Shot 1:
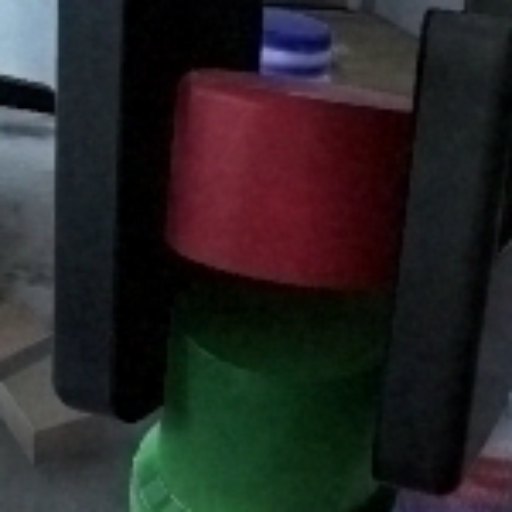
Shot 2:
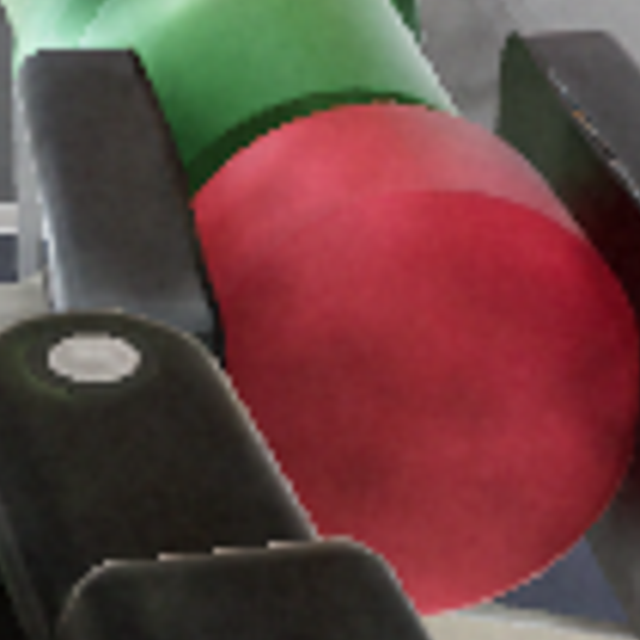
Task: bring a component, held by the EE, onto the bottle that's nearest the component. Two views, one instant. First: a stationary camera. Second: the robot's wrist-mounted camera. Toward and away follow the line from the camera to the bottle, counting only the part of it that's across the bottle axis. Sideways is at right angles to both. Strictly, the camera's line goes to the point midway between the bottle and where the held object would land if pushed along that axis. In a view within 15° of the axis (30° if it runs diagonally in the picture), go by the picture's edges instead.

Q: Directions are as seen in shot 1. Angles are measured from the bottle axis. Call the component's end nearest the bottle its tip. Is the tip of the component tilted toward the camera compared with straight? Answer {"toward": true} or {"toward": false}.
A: {"toward": true}
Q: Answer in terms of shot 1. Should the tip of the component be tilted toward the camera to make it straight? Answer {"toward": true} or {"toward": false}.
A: {"toward": false}
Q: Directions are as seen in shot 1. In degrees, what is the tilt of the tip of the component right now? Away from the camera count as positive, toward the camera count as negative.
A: -14°
